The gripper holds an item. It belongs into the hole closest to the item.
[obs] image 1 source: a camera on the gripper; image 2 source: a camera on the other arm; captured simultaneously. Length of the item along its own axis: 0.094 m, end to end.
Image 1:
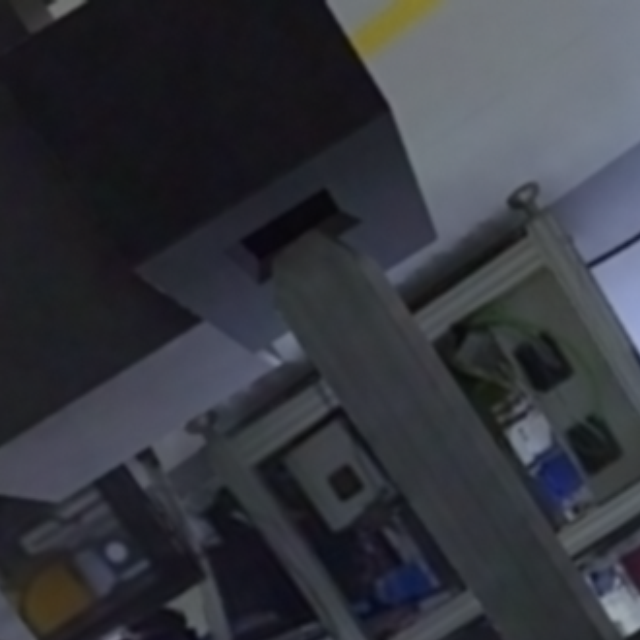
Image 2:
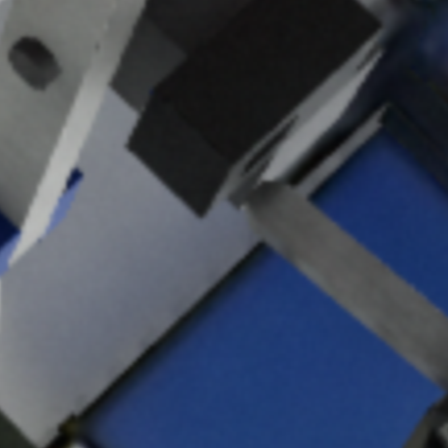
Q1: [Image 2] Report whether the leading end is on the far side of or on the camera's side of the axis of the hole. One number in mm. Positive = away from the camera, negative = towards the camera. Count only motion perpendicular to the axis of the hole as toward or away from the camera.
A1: -3.8
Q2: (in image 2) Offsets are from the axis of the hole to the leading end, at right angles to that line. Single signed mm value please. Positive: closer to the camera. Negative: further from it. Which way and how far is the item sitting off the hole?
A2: 3.8
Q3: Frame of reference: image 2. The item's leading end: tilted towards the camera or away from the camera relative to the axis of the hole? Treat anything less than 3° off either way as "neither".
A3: neither
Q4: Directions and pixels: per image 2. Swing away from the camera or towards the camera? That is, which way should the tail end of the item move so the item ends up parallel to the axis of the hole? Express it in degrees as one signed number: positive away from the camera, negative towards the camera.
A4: -1
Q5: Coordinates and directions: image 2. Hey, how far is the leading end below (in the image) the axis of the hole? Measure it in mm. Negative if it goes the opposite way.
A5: 8.3
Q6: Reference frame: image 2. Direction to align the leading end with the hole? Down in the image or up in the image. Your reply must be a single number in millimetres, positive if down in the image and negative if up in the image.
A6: -8.3
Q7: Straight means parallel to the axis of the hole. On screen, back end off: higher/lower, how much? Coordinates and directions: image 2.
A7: Higher, 4°
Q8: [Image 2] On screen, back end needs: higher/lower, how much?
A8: Lower, 4°
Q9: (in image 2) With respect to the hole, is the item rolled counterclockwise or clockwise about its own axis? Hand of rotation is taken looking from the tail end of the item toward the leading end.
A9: Counterclockwise
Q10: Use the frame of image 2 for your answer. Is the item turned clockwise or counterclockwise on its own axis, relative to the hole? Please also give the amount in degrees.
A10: 12° counterclockwise
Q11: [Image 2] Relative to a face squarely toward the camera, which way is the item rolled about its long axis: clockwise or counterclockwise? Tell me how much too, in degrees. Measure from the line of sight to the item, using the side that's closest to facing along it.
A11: Can't tell exactly from this view: somewhere between 26° clockwise and 12° counterclockwise. I'd look again from closer, or from another side.
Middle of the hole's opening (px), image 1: (296, 234)
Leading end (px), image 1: (301, 245)
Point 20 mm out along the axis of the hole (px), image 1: (408, 406)
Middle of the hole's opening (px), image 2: (269, 145)
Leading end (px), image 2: (252, 192)
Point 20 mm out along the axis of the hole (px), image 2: (348, 221)
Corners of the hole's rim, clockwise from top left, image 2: (254, 154), (300, 111), (284, 136), (239, 178)
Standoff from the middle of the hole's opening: 4.1 mm
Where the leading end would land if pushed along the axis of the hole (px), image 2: (235, 176)
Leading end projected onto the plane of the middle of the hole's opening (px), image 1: (275, 205)
